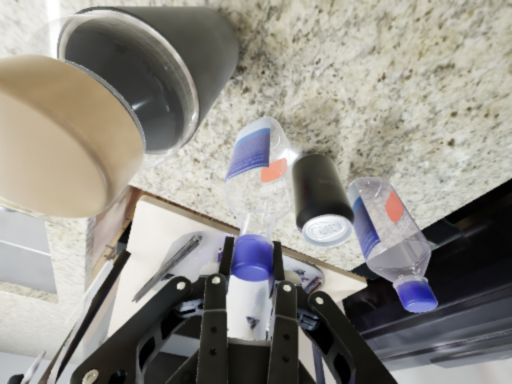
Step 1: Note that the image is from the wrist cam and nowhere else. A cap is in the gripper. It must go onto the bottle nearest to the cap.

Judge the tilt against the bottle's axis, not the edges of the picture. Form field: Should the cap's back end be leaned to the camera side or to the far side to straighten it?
The back end should be leaned 5° to the camera side.
